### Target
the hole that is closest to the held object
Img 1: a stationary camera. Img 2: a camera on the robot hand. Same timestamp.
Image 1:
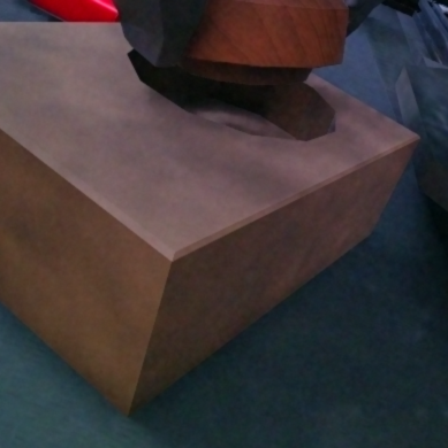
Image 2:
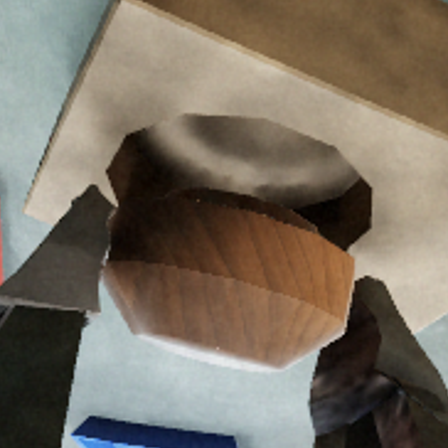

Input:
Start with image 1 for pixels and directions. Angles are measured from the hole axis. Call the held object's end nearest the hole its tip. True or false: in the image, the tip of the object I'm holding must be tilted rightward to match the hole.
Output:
False
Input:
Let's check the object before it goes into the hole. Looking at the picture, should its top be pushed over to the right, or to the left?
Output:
Right
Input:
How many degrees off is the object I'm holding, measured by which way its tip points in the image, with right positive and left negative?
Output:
14°
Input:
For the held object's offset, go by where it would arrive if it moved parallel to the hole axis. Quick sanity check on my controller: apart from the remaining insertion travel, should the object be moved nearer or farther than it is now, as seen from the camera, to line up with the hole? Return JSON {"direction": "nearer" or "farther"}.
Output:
{"direction": "farther"}
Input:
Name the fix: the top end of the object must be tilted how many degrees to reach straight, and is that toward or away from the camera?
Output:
8 degrees toward the camera
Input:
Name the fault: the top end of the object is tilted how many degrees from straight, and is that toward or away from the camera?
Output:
8 degrees away from the camera
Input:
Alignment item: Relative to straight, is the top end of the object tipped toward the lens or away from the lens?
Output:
The top end is tipped 8° away from the lens.
